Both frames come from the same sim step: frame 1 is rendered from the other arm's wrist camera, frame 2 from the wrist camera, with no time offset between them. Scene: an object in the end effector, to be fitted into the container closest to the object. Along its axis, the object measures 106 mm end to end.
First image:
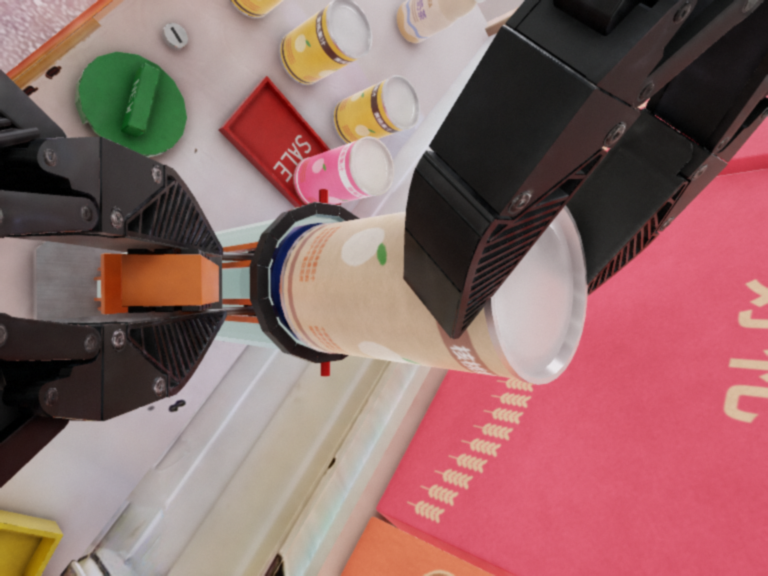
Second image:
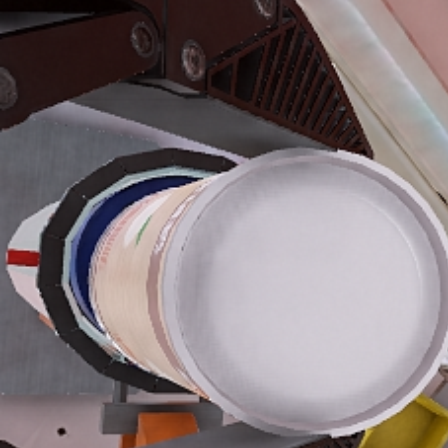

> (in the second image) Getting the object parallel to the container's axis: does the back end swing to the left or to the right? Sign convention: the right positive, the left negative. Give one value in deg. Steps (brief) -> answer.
Leading end at (205, 285)
50 mm back along its center line: (252, 288)
If it were straight, that would be at (250, 291)
The difference has a component of 1.8 px to the right
At about 4.04 px/mm, that's 1.8 / 4.04 = 0.4 mm
Its back end leans asin(0.4 / 50) = 0° that way
Answer: 0

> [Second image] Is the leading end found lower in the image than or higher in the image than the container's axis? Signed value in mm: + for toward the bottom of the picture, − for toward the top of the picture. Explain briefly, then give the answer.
Leading end at (205, 285), container at (189, 273)
Gap along the axis ≈ 9.7 mm
Pushed straight in, it lands at (198, 284)
Its miss has a component of 11.3 px toward the bottom of the picture
Scale that way ≈ 3.14 px/mm
Offset = 11.3 / 3.14 = 3.6 mm
Answer: 3.6

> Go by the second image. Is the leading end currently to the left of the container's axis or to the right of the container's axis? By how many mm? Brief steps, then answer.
Leading end at (205, 285), container at (189, 273)
Gap along the axis ≈ 9.7 mm
Pushed straight in, it lands at (198, 284)
Its miss has a component of 8.6 px to the right
Scale that way ≈ 3.48 px/mm
Offset = 8.6 / 3.48 = 2.5 mm
Answer: Right, 2.5 mm
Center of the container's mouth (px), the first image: (328, 282)
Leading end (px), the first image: (335, 288)
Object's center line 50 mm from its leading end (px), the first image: (414, 287)
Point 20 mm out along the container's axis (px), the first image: (355, 281)
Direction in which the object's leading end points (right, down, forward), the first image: [-0.70, 0.01, 0.72]
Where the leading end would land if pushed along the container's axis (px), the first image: (323, 288)
